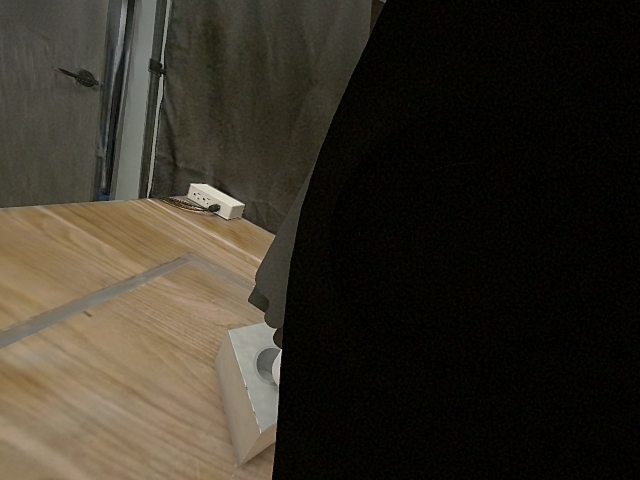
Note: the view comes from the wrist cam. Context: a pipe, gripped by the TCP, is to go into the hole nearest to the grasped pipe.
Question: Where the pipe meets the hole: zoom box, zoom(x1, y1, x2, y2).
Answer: zoom(190, 300, 340, 450)
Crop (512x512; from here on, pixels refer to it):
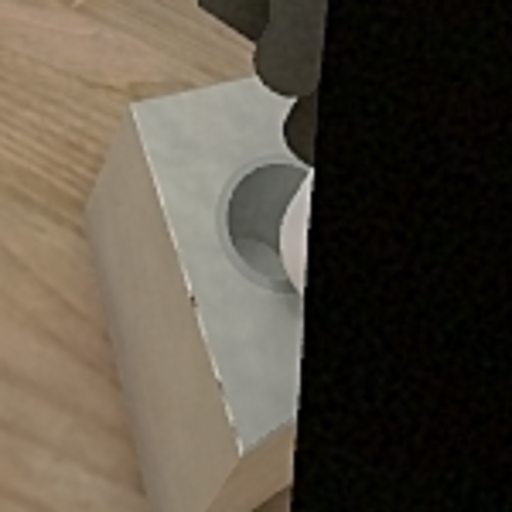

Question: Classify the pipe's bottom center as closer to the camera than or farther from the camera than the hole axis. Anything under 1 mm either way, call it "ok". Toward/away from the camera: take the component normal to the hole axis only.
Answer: Closer

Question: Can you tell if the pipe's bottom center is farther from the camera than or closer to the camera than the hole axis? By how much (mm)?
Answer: 8.9 mm closer

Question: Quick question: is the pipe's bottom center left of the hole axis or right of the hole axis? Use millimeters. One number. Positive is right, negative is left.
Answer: 16.5

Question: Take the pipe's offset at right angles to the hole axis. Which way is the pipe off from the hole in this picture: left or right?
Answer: right

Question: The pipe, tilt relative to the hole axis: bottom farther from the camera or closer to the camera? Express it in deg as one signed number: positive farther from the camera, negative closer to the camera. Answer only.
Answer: 5.9

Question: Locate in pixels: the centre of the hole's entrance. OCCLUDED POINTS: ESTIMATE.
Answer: (284, 217)

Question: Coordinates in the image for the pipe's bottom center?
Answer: (337, 242)

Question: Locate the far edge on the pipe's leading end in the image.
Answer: (364, 193)

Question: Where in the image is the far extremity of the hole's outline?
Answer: (312, 174)

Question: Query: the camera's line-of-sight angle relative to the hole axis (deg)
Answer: 37.6

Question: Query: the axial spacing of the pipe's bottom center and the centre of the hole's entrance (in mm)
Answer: 16.1

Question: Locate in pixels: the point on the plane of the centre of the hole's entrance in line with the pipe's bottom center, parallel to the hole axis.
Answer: (315, 277)
